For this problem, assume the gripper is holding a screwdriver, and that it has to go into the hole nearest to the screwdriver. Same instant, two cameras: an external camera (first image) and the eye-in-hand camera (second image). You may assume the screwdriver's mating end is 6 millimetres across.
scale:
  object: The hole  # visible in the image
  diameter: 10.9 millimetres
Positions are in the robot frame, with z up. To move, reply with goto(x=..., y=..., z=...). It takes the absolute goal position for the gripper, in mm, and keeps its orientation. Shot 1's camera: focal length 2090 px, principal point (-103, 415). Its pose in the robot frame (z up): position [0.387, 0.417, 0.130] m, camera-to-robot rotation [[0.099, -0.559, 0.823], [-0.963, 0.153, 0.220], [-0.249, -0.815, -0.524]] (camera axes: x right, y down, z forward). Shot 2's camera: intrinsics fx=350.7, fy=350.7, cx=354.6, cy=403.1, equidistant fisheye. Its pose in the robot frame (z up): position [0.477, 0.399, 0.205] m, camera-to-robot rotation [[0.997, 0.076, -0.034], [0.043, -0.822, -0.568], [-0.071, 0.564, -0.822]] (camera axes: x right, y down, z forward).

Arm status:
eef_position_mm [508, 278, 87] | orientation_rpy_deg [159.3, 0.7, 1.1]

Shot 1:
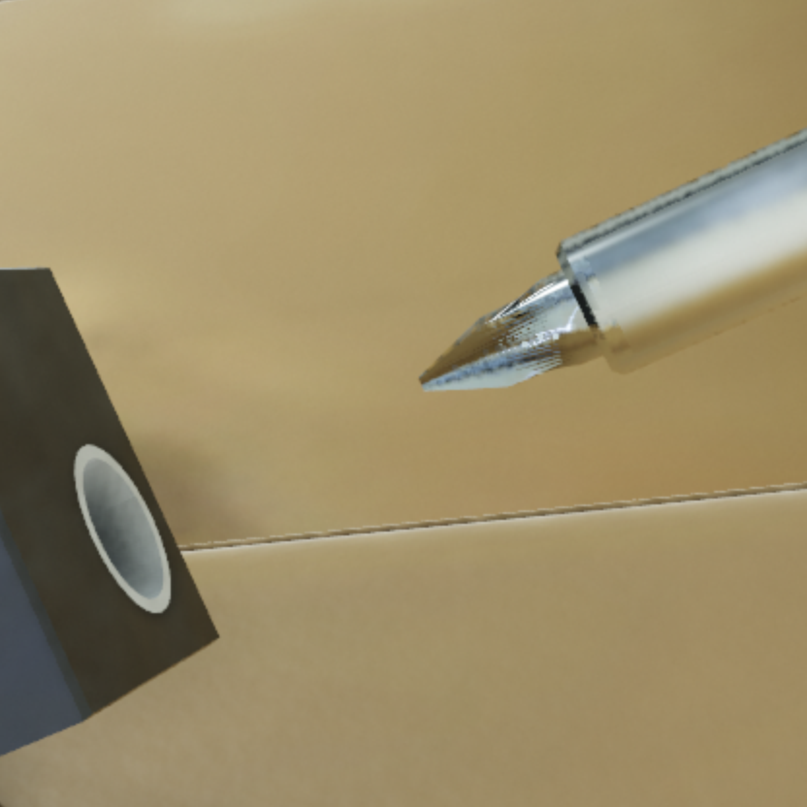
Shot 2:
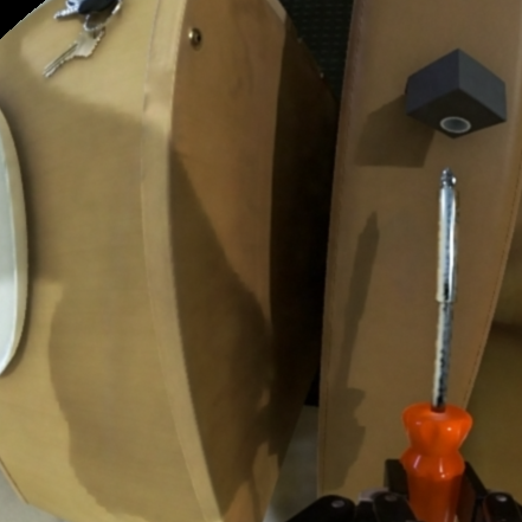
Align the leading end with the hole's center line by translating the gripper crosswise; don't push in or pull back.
goto(x=511, y=277, z=85)
